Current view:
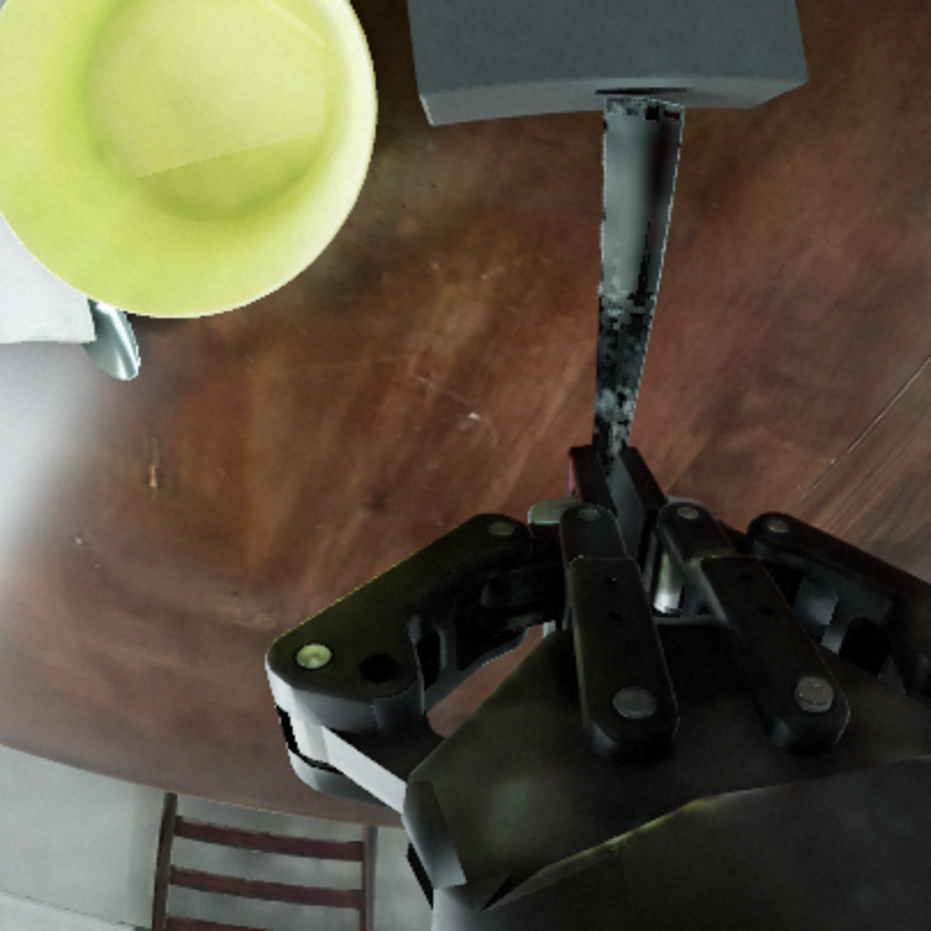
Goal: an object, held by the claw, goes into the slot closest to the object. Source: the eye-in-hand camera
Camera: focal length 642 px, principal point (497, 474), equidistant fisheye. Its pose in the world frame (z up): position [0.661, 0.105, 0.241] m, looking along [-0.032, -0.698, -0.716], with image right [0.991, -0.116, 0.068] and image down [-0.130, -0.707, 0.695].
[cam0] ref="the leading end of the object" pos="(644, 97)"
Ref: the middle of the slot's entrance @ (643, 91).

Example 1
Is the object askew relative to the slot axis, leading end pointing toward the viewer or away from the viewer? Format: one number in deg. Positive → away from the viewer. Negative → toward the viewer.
-8
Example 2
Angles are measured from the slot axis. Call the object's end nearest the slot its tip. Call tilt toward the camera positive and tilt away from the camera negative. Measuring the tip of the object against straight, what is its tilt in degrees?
+8°
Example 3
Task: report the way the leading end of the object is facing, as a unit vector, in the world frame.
[0.16, 0.96, -0.24]
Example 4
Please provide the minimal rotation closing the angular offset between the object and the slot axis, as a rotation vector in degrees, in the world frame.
[-11, 4, 8]
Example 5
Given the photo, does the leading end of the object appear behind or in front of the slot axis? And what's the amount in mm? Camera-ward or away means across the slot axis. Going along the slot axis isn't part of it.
Hard to tell from this view: somewhere between 4 mm in front and 7 mm behind. A closer look or another angle would help.
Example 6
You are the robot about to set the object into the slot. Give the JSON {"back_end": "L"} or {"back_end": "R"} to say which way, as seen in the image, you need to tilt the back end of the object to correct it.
{"back_end": "R"}
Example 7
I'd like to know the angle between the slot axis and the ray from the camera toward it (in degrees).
77
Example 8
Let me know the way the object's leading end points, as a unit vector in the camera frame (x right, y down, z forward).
[0.03, -0.86, -0.50]
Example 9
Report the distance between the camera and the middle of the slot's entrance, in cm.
14.7 cm
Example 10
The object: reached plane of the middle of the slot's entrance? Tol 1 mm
Yes
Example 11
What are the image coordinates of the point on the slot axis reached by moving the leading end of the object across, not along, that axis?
(644, 95)
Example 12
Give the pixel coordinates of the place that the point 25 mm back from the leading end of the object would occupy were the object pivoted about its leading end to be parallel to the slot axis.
(657, 206)
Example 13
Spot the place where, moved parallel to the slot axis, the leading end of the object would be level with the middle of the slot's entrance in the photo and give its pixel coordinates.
(643, 93)
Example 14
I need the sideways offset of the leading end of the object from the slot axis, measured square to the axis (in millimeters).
2
